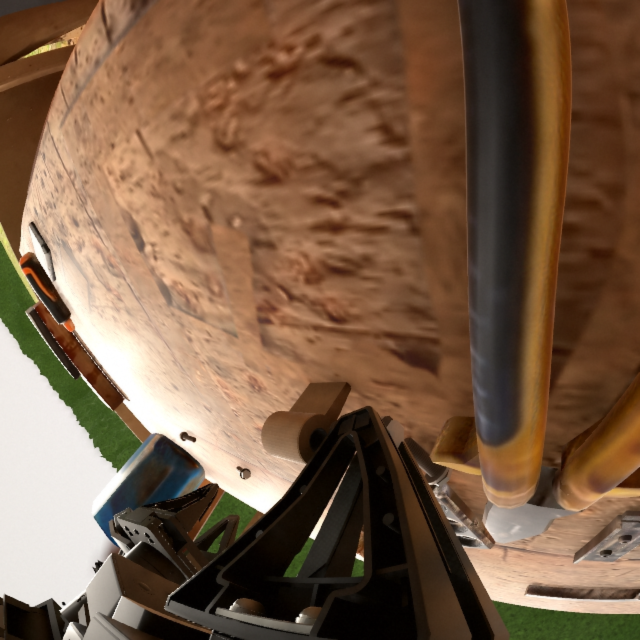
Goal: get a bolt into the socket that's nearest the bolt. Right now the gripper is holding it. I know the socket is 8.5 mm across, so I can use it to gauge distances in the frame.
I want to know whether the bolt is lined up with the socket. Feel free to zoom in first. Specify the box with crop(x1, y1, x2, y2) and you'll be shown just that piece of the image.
crop(270, 360, 410, 500)
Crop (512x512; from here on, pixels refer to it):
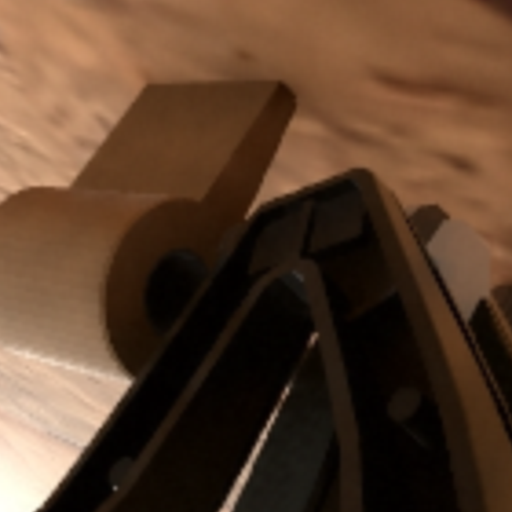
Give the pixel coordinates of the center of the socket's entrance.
(178, 294)
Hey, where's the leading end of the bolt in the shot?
(234, 255)
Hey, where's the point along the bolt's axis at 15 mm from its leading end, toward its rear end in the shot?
(361, 269)
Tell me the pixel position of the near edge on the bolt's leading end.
(213, 252)
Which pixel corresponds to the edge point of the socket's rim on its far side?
(208, 298)
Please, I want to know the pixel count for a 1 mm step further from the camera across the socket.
7.4
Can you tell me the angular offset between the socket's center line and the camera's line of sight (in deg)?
45
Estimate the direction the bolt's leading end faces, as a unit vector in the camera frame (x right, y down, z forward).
[-0.76, 0.11, 0.64]
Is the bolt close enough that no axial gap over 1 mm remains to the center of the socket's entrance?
yes
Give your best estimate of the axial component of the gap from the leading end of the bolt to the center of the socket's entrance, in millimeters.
0
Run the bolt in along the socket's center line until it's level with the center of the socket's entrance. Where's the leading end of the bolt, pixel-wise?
(232, 255)
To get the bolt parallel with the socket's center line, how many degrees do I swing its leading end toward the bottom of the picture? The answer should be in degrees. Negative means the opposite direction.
1
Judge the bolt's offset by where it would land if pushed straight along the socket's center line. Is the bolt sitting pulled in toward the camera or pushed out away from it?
Pushed out away from the camera, 7 mm.
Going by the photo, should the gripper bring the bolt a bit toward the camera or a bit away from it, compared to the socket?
A bit toward the camera, 7 mm.
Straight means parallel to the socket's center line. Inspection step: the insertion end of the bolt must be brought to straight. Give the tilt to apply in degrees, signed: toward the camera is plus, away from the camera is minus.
-5°
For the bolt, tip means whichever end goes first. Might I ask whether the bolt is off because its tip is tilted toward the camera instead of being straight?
Yes
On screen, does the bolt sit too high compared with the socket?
Yes
